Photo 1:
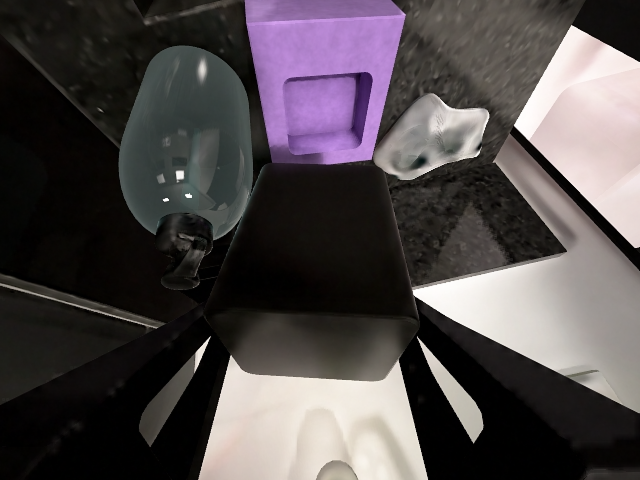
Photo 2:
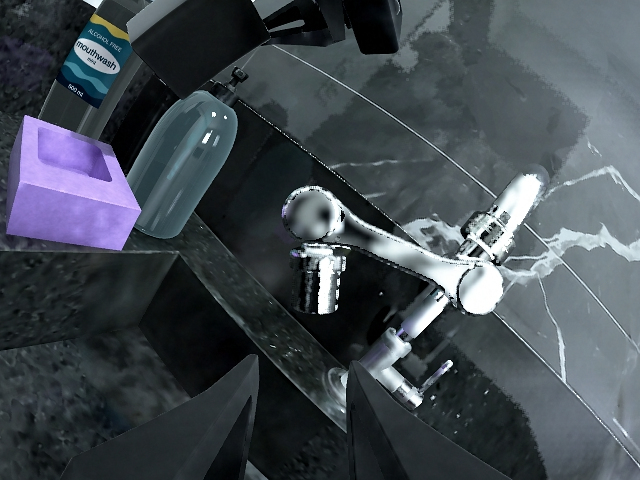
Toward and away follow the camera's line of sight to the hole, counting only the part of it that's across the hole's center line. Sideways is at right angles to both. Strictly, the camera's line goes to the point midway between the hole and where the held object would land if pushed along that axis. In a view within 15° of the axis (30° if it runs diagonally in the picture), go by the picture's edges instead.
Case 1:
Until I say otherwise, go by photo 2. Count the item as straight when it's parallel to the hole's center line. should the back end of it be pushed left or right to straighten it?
left

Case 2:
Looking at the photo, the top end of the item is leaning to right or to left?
right

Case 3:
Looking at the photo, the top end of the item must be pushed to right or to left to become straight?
left

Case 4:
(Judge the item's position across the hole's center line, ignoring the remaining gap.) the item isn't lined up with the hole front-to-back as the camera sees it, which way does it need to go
forward, toward the camera

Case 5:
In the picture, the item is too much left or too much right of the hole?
Too much right

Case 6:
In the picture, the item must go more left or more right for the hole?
More left

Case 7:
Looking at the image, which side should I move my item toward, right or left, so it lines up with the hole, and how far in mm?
Left, 21 mm
